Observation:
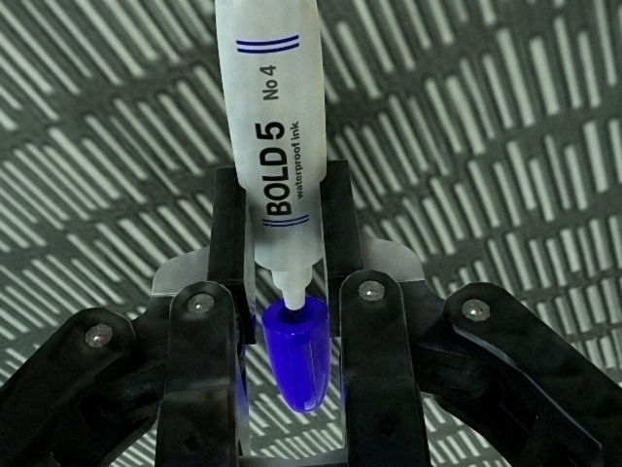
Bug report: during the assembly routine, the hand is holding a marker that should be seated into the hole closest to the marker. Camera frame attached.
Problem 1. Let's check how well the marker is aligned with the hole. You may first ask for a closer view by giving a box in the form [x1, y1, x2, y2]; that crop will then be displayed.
[210, 210, 360, 360]
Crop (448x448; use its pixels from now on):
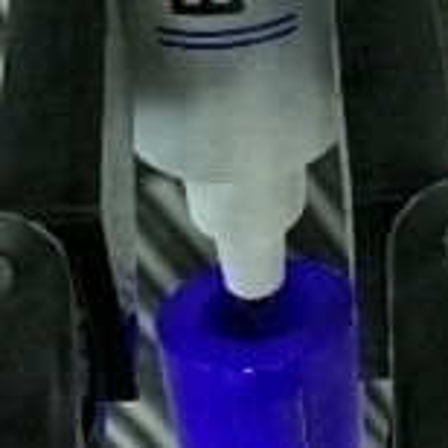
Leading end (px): (258, 314)
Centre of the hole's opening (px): (256, 312)
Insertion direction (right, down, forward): [0.06, 0.75, 0.66]
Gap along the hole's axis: 3.9 mm
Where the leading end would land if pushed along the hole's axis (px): (260, 337)

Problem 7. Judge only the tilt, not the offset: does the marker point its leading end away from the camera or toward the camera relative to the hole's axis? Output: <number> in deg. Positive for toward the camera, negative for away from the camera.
-13

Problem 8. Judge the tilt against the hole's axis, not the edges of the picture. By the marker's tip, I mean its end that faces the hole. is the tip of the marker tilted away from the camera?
yes

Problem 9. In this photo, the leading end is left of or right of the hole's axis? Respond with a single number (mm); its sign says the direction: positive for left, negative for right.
-0.1

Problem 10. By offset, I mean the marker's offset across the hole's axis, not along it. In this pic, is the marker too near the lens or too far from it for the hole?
Too near

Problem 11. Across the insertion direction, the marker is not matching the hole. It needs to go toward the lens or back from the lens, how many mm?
Back from the lens, 3.7 mm.
